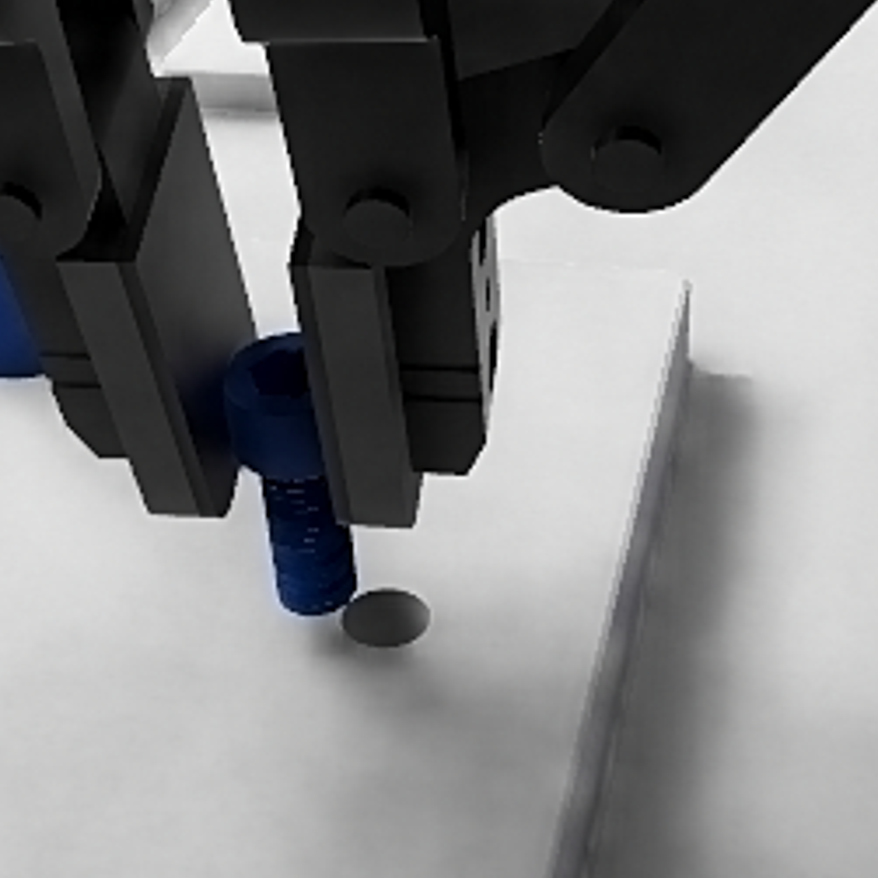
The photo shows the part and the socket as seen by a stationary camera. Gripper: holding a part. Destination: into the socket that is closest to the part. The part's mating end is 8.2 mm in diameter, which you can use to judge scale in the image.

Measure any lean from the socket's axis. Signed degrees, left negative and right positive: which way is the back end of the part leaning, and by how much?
-1.8°
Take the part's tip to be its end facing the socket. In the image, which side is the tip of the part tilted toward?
Right
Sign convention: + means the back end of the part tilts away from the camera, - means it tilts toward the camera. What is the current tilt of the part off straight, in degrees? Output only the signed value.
-4.8
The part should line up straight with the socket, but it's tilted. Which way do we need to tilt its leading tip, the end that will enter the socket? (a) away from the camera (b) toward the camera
b
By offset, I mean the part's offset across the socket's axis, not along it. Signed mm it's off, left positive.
7 mm
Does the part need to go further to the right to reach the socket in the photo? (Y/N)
Y
